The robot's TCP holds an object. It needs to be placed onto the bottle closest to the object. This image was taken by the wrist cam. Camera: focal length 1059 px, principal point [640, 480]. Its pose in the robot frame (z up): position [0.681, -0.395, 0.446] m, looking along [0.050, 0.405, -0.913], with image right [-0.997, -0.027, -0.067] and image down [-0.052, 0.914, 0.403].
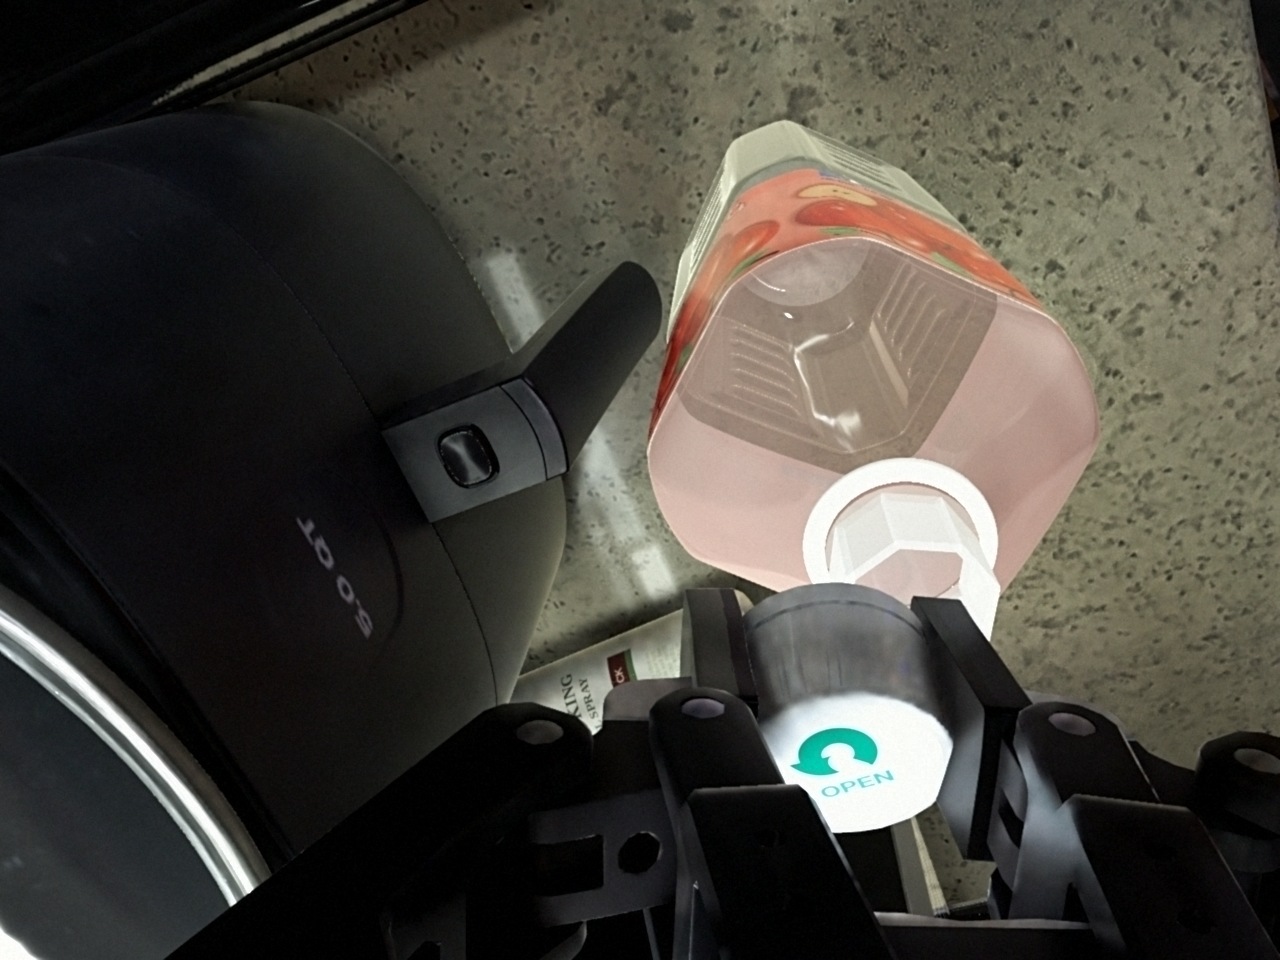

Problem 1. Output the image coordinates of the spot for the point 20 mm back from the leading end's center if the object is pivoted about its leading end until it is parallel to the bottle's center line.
[838, 741]

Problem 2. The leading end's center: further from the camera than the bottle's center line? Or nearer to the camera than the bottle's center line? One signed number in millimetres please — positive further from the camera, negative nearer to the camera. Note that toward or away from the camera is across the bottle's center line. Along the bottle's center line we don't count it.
1

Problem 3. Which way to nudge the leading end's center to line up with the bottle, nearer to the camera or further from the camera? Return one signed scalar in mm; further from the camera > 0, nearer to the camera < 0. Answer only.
-1

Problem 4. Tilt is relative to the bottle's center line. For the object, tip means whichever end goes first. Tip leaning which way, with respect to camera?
Toward the camera.

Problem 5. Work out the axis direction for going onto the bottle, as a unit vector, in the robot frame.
[0.00, 0.00, -1.00]

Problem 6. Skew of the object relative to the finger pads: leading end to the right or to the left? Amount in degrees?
0°

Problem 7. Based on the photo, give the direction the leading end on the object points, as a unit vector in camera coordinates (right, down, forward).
[0.03, -0.59, 0.81]

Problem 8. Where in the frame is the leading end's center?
[824, 658]

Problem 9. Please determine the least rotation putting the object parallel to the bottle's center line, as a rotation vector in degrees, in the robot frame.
[12, 3, 0]

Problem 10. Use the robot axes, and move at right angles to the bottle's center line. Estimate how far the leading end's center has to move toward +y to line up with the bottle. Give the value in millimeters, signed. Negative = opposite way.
-6

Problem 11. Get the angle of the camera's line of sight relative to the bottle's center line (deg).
32°

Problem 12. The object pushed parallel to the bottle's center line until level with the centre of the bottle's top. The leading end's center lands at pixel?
[820, 635]

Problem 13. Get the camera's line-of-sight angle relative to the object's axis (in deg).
46°

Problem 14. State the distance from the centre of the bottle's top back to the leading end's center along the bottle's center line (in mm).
7 mm

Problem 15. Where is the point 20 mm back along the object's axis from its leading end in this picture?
[841, 764]

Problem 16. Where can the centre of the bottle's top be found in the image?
[918, 609]
